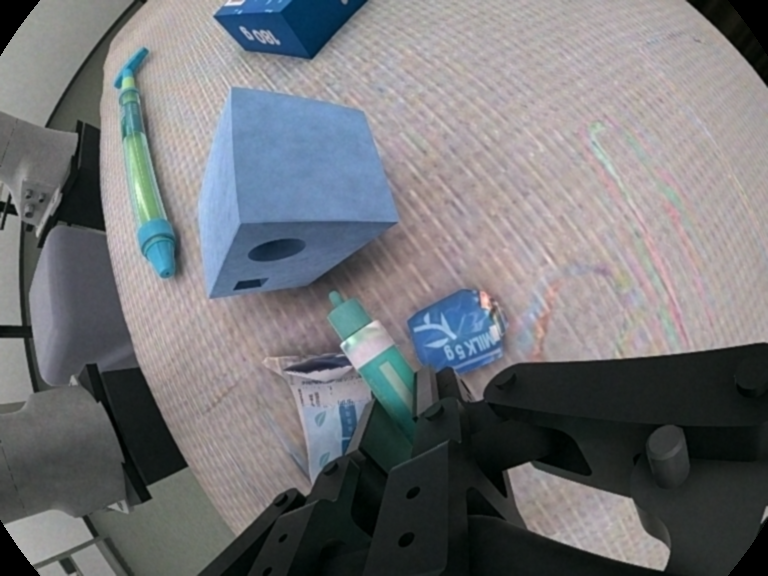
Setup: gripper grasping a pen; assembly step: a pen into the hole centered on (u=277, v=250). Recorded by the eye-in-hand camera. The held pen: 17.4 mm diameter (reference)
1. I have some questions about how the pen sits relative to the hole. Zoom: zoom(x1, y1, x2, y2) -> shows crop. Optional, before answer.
zoom(200, 200, 460, 460)
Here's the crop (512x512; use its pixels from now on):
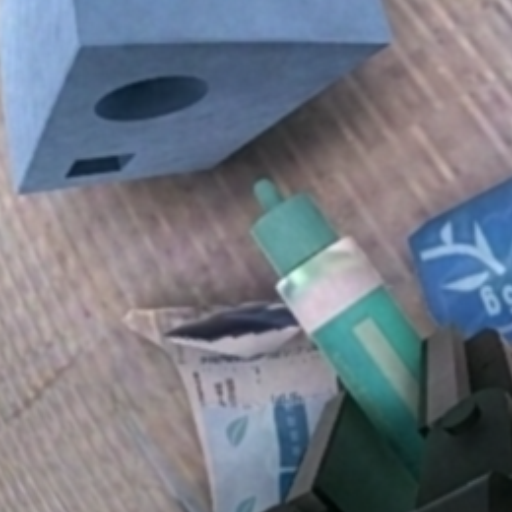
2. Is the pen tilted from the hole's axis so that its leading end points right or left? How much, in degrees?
left, 18 deg
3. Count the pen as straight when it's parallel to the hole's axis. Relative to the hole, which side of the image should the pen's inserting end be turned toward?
Right
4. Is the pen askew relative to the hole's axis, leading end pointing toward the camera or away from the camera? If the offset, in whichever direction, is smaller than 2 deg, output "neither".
away
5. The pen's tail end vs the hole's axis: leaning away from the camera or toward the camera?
toward
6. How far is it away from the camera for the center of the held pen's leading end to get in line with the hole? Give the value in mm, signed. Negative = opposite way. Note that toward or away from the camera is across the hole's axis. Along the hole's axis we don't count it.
-9.0
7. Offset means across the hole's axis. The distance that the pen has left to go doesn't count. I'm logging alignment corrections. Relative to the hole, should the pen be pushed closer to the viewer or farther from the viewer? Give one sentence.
It should be pushed closer to the viewer.
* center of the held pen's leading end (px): (258, 181)
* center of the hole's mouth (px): (152, 100)
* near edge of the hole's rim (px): (143, 80)
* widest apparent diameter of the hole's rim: 118 px
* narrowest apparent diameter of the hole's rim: 39 px
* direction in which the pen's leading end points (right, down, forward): [-0.57, -0.80, 0.18]
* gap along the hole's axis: 18.0 mm
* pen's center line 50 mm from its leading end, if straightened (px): (327, 427)
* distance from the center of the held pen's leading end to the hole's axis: 18.9 mm
